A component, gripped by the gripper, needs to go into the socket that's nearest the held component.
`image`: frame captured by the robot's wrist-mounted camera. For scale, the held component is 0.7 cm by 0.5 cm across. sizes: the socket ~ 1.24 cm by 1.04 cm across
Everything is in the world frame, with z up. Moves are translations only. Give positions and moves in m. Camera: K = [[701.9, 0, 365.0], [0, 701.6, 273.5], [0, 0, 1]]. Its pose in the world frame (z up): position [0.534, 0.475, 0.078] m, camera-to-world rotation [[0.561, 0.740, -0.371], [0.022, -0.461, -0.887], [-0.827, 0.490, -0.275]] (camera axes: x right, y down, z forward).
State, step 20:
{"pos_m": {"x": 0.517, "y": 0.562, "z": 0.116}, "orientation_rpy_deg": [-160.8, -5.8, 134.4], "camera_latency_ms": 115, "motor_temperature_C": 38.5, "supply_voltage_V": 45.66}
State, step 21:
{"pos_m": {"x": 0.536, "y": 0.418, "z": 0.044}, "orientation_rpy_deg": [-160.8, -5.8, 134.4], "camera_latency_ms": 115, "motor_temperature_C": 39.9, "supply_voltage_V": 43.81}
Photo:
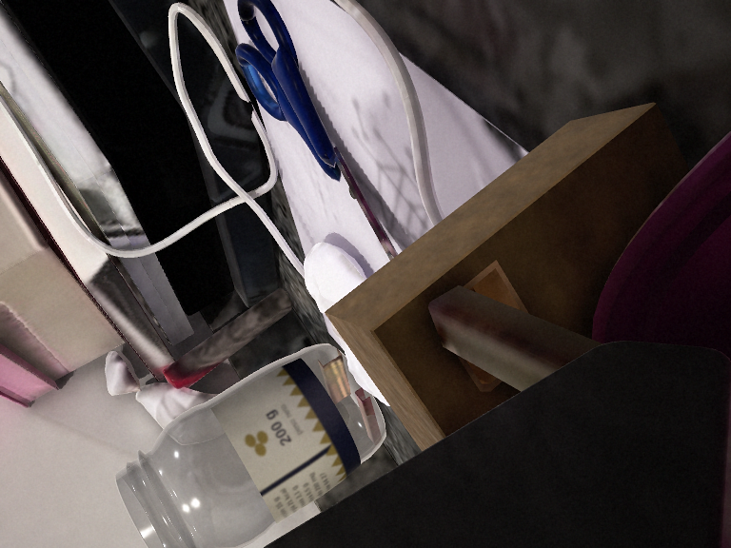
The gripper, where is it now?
{"x": 0.536, "y": 0.418, "z": 0.044}

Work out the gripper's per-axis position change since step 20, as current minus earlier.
{"x": 0.019, "y": -0.144, "z": -0.072}

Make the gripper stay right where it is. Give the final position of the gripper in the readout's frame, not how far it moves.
{"x": 0.536, "y": 0.418, "z": 0.044}
